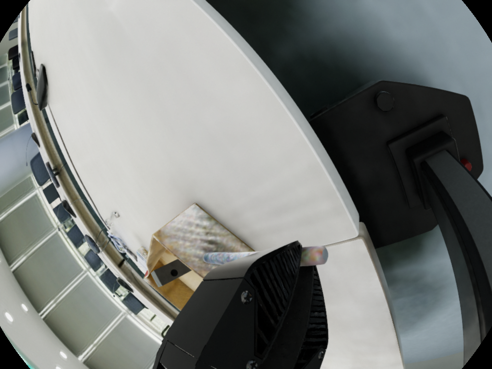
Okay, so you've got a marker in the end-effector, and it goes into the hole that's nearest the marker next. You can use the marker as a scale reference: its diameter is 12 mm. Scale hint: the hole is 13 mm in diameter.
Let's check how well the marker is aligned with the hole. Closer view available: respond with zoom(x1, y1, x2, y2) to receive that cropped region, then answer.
zoom(140, 210, 240, 310)
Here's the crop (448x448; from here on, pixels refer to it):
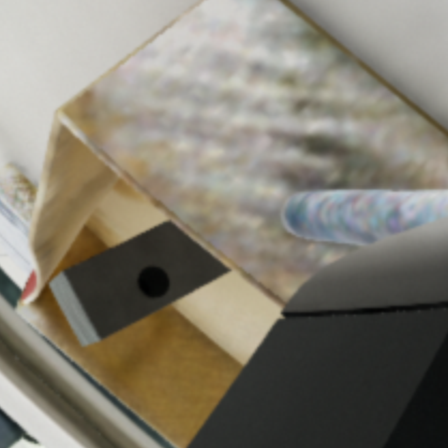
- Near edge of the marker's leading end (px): (280, 223)
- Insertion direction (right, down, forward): [-0.55, 0.51, 0.67]
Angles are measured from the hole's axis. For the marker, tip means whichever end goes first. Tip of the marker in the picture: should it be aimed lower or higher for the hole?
lower
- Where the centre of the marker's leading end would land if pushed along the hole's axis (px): (158, 286)
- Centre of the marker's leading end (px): (298, 214)
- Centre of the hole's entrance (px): (153, 282)
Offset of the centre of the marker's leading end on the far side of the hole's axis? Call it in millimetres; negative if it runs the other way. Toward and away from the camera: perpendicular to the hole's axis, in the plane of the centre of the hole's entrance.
0.7
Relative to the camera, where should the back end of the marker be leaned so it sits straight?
Away from the camera
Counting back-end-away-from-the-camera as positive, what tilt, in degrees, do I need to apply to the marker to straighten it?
6 degrees
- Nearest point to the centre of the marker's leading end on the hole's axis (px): (291, 207)
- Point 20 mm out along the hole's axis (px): (166, 275)
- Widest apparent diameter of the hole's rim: 34 px
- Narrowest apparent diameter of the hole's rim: 30 px
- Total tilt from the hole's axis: 13 degrees
